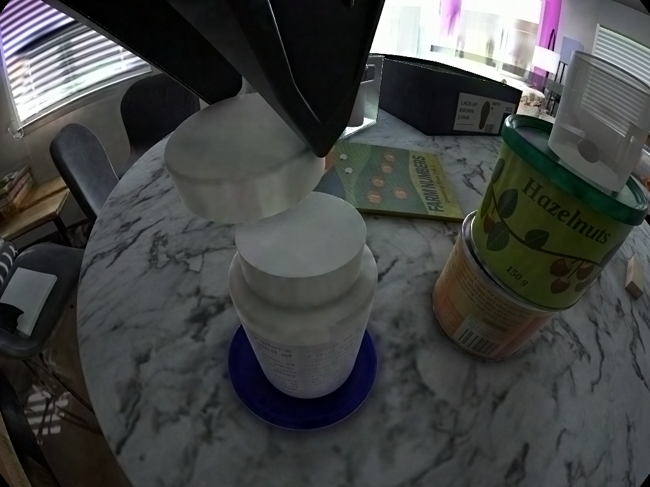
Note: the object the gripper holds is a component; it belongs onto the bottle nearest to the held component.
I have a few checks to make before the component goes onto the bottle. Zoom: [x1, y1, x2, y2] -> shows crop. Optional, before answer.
[160, 50, 450, 340]
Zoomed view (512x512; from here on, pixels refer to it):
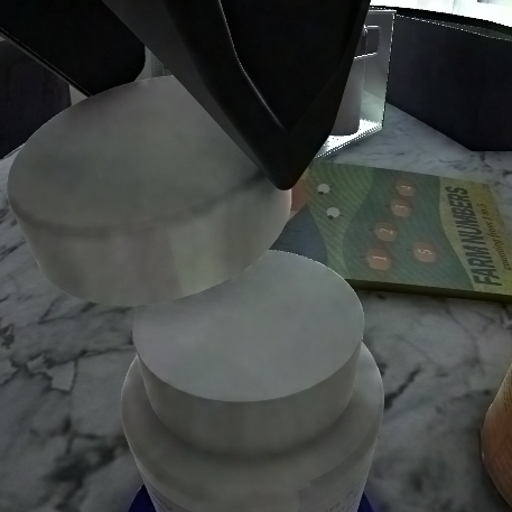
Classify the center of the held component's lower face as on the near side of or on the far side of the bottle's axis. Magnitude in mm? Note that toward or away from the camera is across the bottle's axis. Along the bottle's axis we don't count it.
14 mm to the far side
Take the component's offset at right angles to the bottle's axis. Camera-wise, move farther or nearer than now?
Nearer
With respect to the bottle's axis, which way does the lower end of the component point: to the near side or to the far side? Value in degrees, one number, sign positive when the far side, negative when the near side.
11
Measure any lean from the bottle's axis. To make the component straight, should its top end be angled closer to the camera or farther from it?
It should be angled farther from the camera.
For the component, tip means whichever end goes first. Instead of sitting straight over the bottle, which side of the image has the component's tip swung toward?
Right
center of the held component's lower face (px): [159, 205]
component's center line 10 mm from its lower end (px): [148, 159]
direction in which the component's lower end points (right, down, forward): [-0.01, 0.57, 0.82]
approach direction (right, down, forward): [-0.02, 0.73, 0.69]
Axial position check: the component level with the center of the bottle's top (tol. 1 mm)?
no
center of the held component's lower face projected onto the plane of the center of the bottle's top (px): [169, 273]
